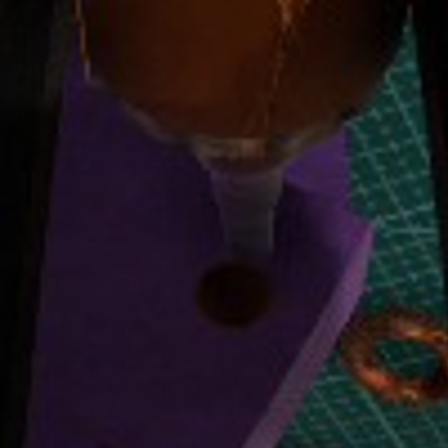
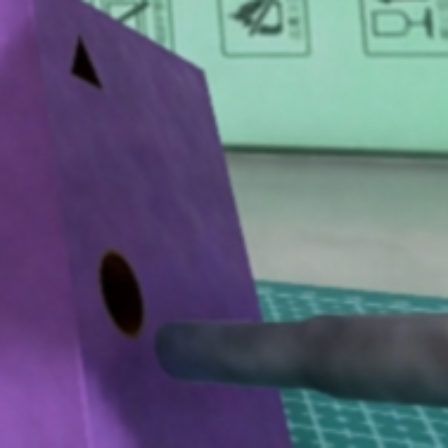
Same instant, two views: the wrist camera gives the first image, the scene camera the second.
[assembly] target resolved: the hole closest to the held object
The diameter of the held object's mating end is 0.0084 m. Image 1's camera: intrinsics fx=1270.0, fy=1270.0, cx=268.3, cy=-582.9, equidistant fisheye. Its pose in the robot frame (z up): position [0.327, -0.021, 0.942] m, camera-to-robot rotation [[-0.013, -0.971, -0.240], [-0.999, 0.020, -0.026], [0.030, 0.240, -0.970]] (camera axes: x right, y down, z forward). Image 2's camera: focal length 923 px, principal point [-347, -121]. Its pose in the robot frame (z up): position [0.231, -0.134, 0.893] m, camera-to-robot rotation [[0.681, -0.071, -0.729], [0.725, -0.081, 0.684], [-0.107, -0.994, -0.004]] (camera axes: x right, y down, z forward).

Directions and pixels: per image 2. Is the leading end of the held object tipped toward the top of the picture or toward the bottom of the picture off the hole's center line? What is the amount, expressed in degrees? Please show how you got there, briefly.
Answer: Leading end at [164, 350]
20 mm back along its center line: [362, 357]
If it were straight, that would be at [358, 347]
The difference has a component of 10.4 px toward the bottom of the picture
At about 11.46 px/mm, that's 10.4 / 11.46 = 0.9 mm
Its back end leans asin(0.9 / 20) = 3° that way, so its leading end points toward the top of the picture
Answer: up, 3°
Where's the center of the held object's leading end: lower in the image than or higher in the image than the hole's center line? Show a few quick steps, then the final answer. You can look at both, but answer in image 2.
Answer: Leading end at [164, 350], hole at [121, 292]
Gap along the axis ≈ 3.5 mm
Pushed straight in, it lands at [136, 350]
Its miss has a component of 59.8 px toward the bottom of the picture
Scale that way ≈ 9.29 px/mm
Offset = 59.8 / 9.29 = 6.4 mm
Answer: lower
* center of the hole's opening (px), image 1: [234, 294]
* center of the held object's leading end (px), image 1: [248, 244]
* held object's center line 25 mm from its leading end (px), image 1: [246, 162]
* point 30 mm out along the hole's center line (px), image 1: [227, 212]
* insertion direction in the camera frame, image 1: [0.00, 0.85, 0.52]
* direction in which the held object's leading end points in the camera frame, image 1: [0.00, 0.88, 0.48]
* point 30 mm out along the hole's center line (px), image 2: [408, 275]
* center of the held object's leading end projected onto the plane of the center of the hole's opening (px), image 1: [249, 253]
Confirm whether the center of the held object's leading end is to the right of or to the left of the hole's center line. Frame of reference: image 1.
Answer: right
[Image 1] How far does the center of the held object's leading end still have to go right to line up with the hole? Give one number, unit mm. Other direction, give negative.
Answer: -2.3
